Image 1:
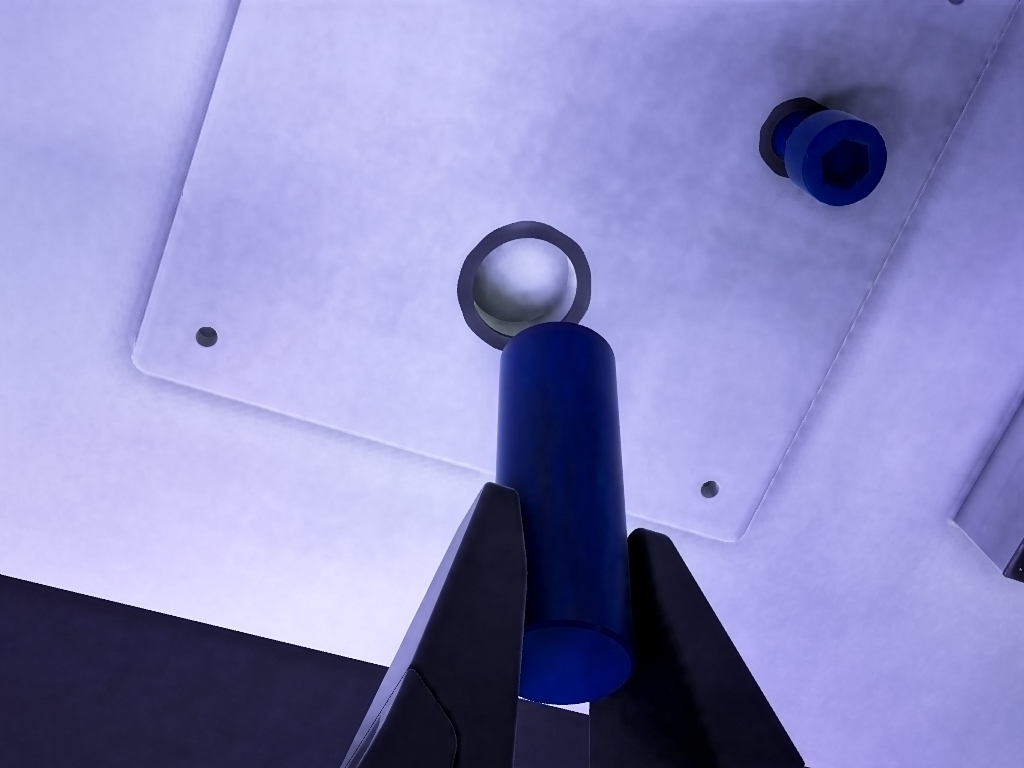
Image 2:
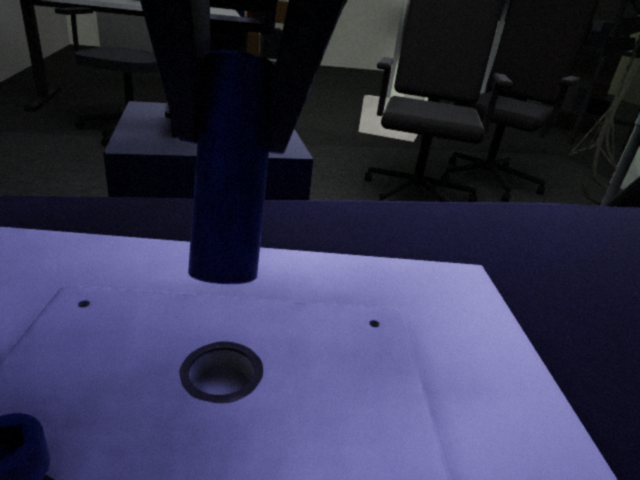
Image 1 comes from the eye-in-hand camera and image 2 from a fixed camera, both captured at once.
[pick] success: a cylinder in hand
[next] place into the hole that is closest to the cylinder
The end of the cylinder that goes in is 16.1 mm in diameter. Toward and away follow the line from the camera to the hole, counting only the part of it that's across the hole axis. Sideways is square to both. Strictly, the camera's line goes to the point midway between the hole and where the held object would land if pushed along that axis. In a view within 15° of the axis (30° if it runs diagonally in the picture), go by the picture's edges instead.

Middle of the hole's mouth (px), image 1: (525, 289)

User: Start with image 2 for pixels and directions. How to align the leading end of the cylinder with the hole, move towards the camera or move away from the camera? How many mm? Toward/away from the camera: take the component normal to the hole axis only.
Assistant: Towards, 1 mm
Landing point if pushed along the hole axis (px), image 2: (222, 368)
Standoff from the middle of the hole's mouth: 30 mm
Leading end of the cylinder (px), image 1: (557, 363)
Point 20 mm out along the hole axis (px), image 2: (222, 310)
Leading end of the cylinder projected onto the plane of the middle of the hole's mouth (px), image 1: (524, 292)

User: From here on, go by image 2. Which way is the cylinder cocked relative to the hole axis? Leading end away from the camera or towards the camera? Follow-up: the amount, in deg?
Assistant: Towards, 21.3°
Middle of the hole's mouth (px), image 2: (221, 369)
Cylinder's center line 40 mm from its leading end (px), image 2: (236, 104)

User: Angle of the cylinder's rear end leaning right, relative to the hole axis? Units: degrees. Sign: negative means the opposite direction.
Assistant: 3.9

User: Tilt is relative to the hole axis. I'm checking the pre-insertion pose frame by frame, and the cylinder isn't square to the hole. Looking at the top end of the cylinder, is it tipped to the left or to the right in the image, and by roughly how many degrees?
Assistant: To the right, about 3.9°
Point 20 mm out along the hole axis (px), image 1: (546, 334)
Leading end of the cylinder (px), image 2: (223, 276)
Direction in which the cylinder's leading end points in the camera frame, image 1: [0.01, -0.69, 0.73]
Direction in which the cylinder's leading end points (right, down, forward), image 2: [-0.11, 0.99, 0.13]
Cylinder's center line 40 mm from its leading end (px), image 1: (561, 597)
